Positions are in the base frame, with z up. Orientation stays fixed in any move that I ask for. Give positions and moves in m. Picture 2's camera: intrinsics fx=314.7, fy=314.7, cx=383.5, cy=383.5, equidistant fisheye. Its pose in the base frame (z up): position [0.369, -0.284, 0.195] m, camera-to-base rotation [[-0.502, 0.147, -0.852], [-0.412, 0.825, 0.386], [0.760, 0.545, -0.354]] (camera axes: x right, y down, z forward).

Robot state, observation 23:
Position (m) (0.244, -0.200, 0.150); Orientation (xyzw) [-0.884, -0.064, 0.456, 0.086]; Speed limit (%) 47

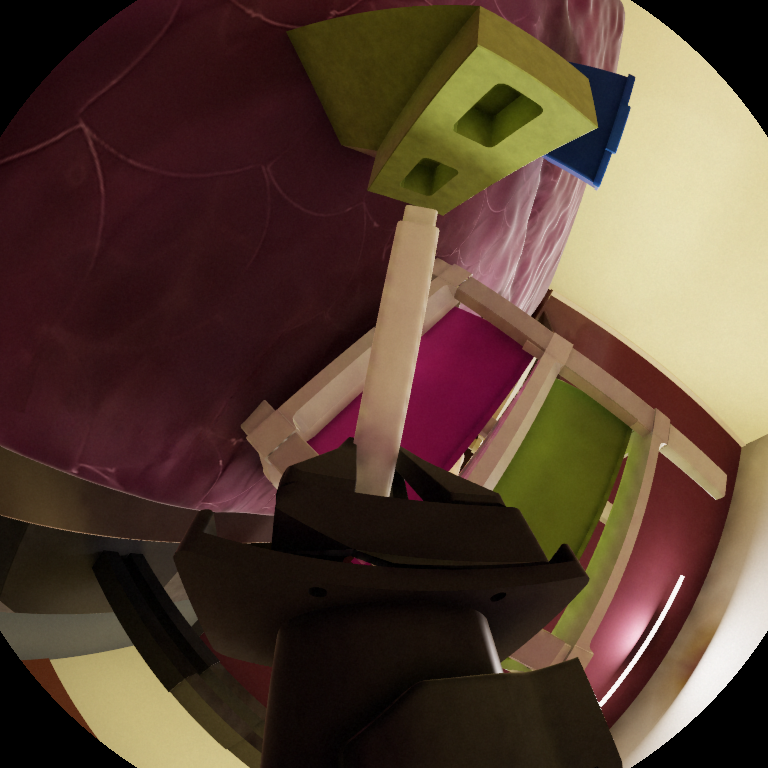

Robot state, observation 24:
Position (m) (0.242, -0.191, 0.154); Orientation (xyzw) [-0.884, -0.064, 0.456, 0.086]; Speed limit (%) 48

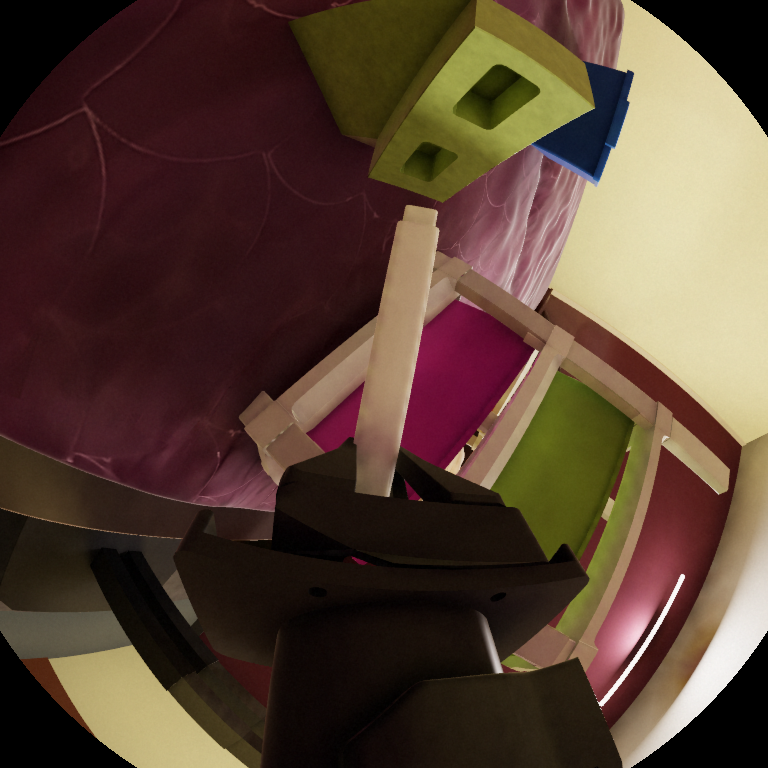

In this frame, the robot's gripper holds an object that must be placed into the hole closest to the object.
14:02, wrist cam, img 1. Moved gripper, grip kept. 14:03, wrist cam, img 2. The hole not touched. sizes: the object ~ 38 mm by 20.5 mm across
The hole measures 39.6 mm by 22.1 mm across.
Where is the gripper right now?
(0.242, -0.191, 0.154)

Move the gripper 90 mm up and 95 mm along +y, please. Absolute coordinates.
(0.242, -0.096, 0.244)

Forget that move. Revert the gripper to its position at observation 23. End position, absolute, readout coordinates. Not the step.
(0.244, -0.200, 0.150)
